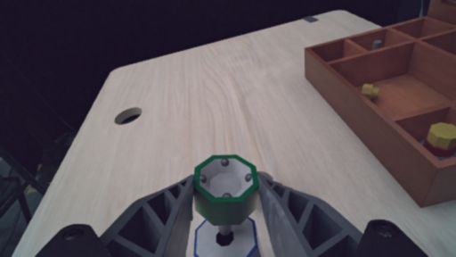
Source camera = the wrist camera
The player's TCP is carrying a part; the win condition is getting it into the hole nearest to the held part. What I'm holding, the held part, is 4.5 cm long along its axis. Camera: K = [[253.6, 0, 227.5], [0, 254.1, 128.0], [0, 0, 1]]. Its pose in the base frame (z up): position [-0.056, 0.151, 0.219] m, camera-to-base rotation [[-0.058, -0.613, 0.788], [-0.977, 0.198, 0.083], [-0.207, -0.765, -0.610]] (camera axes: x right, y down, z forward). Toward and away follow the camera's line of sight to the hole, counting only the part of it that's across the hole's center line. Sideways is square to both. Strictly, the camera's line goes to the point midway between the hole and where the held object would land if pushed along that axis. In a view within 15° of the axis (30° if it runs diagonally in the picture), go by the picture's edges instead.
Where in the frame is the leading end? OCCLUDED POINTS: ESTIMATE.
x=224, y=231
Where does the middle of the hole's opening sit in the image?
x=224, y=237
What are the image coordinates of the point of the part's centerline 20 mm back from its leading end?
x=225, y=209
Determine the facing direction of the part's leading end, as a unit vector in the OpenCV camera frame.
[-0.02, 0.81, 0.58]
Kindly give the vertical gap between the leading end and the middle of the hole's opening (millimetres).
1.3
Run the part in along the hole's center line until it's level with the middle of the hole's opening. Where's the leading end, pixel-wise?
x=225, y=232
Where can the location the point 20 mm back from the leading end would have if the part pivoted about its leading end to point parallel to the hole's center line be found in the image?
x=216, y=211
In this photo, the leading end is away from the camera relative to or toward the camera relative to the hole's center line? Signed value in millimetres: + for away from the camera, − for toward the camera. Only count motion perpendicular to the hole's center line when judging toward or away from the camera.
2.6
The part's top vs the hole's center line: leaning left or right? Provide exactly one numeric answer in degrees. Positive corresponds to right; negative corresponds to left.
13
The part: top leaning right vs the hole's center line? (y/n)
yes
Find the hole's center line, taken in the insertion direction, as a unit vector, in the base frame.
[0.00, 0.00, -1.00]
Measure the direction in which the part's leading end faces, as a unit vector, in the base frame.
[-0.04, 0.23, -0.97]
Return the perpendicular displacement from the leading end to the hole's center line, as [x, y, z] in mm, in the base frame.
[-2.9, 0.3, 0.0]
